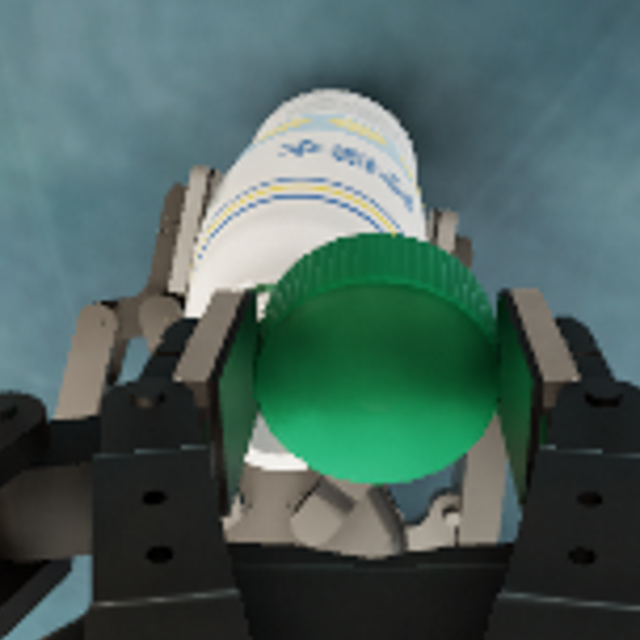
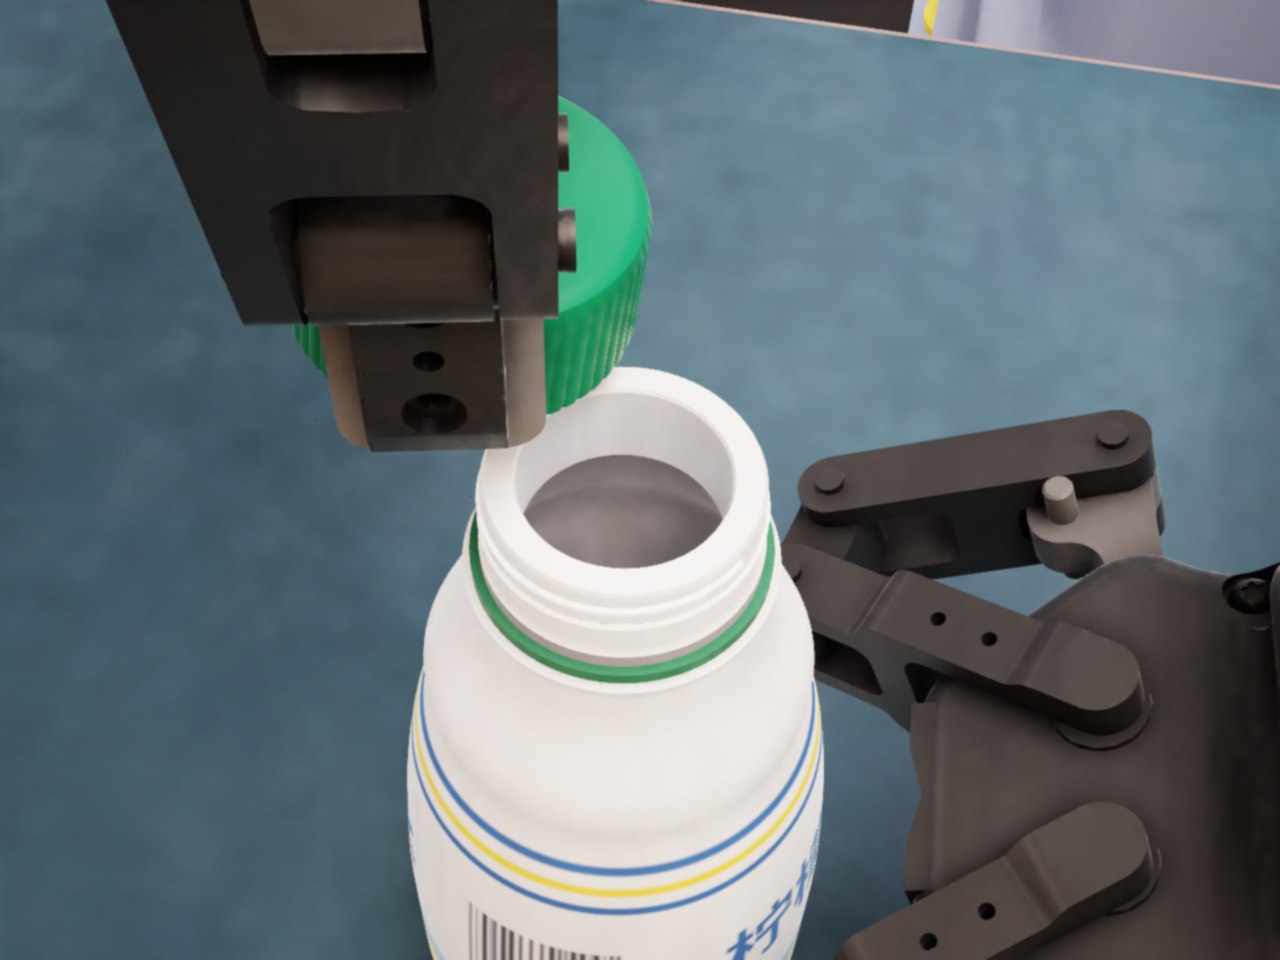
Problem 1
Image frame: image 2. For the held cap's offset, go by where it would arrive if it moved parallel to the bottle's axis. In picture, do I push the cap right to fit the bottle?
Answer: Yes
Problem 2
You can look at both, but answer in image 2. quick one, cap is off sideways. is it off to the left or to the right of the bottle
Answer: to the left
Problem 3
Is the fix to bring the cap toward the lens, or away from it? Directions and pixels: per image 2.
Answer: Toward the lens, 20 mm.
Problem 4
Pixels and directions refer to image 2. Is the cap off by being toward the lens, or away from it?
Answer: Away from the lens, 20 mm.
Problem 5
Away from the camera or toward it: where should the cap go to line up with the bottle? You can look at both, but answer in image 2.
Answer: Toward it
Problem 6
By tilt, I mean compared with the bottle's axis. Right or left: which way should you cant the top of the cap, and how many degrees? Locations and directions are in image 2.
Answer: Left, 7 degrees
